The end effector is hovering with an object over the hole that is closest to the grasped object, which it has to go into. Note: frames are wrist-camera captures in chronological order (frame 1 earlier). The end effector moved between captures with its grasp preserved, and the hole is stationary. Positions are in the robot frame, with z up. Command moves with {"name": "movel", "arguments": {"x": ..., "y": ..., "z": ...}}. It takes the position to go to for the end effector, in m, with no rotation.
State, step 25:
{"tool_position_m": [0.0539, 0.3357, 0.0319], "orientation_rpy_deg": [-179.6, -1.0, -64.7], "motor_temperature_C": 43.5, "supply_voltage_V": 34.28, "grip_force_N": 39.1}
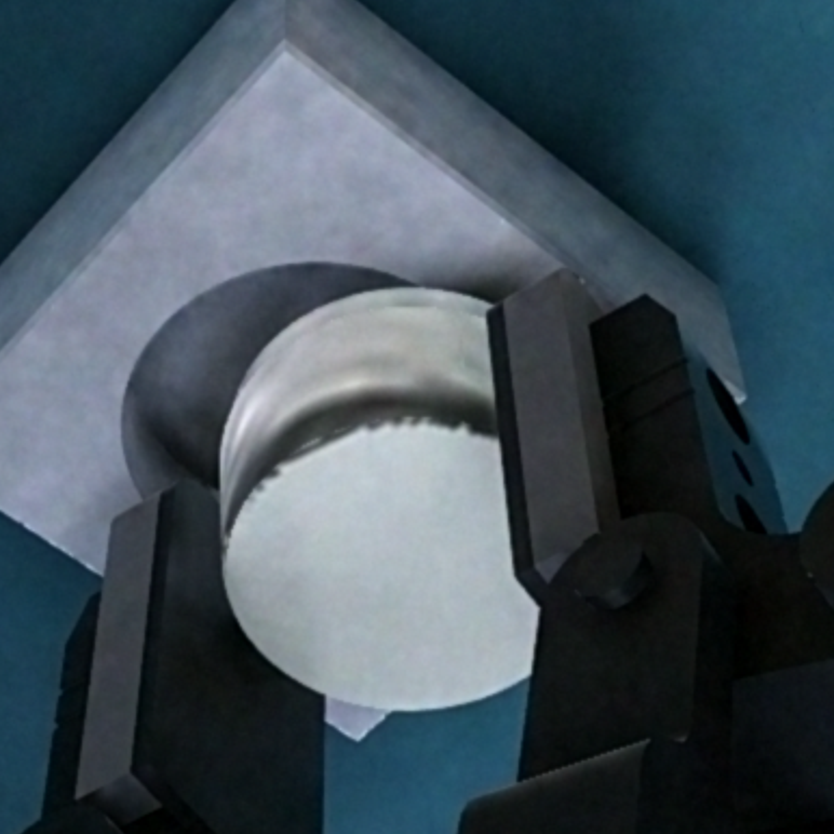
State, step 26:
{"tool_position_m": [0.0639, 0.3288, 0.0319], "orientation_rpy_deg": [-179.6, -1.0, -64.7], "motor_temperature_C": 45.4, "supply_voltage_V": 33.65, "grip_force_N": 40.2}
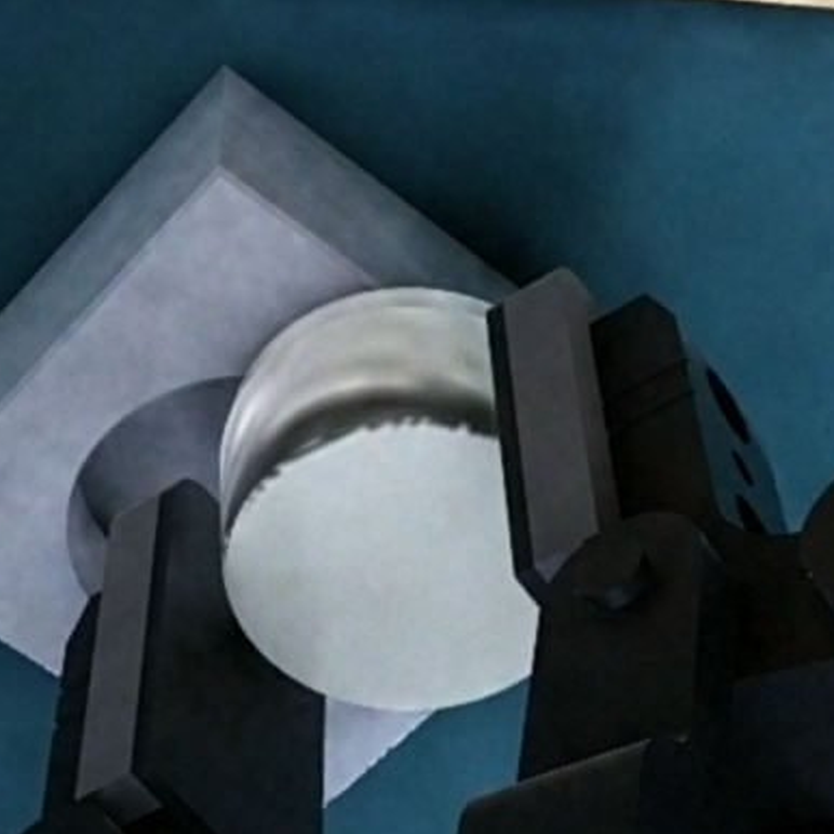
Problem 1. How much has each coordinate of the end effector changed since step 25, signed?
[0.0100, -0.0069, 0.0000]

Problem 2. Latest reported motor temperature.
45.4 C

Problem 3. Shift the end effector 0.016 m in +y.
{"name": "movel", "arguments": {"x": 0.0639, "y": 0.3448, "z": 0.0319}}
